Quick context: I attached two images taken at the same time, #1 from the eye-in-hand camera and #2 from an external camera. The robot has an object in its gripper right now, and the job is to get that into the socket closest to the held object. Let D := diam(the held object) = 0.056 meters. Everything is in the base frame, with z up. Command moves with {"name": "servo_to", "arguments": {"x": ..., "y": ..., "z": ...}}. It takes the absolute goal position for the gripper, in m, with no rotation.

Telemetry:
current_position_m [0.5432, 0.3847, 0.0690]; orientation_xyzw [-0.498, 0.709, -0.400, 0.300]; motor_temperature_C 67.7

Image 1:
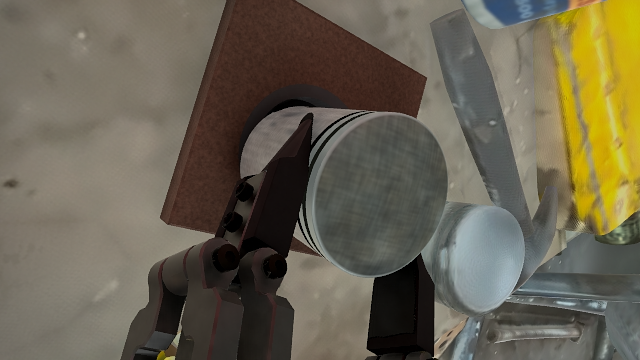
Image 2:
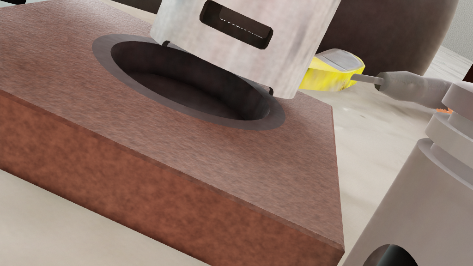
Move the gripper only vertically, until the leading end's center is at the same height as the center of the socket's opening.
{"name": "servo_to", "arguments": {"x": 0.5432, "y": 0.3847, "z": 0.0617}}
